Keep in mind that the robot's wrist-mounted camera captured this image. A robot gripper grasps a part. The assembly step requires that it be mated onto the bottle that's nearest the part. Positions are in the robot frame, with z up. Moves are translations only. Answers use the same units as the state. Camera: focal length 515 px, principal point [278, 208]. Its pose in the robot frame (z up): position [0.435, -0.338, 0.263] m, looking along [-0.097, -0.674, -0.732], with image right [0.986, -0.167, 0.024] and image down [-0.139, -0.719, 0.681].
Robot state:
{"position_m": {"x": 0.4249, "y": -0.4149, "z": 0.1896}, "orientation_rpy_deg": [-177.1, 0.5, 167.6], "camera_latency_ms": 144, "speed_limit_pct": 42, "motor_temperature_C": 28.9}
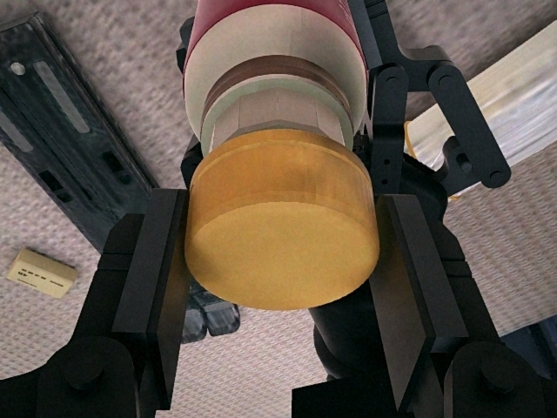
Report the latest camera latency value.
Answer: 144 ms
